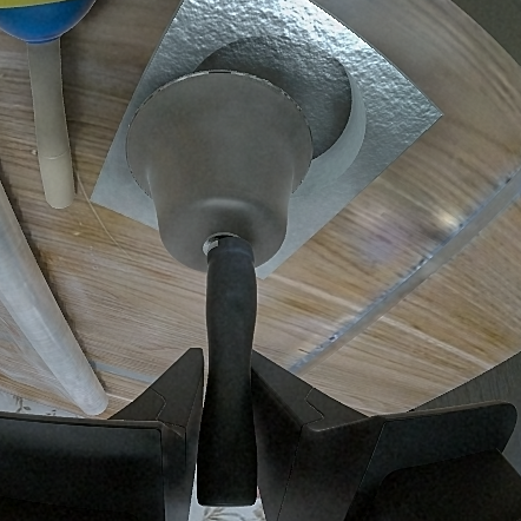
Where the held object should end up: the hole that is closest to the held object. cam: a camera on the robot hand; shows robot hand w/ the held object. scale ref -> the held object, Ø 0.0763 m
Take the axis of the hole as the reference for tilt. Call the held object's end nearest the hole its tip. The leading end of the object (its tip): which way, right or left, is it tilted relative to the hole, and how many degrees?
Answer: Left, 6°

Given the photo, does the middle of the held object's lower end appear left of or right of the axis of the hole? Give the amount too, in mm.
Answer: Left, 21 mm

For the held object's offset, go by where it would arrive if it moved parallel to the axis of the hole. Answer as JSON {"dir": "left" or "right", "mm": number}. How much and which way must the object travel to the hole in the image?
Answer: {"dir": "right", "mm": 21}

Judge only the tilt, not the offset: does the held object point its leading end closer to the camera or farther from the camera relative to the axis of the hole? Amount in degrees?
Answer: Closer, 6 deg

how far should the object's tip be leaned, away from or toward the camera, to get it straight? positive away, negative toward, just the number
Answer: +6°

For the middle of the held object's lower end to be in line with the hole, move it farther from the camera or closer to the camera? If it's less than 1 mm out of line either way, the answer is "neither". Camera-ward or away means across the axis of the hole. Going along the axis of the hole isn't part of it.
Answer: Closer

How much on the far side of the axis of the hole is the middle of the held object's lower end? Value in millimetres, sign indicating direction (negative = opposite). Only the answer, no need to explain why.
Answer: 11

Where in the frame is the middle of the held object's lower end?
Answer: (219, 153)

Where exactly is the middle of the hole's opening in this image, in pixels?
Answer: (273, 125)

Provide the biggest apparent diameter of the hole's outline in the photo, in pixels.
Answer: 187 px

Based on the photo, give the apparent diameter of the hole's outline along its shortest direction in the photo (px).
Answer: 163 px

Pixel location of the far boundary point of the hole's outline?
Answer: (265, 198)

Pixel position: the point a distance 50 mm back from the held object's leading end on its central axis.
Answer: (224, 245)

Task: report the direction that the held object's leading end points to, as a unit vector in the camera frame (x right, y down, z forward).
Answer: [0.03, -0.88, 0.48]

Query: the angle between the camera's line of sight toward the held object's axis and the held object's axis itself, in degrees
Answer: 35 deg

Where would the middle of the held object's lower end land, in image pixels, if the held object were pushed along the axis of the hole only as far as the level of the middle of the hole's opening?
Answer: (221, 144)

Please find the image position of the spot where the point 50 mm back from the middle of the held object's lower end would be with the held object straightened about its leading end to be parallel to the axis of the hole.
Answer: (205, 233)
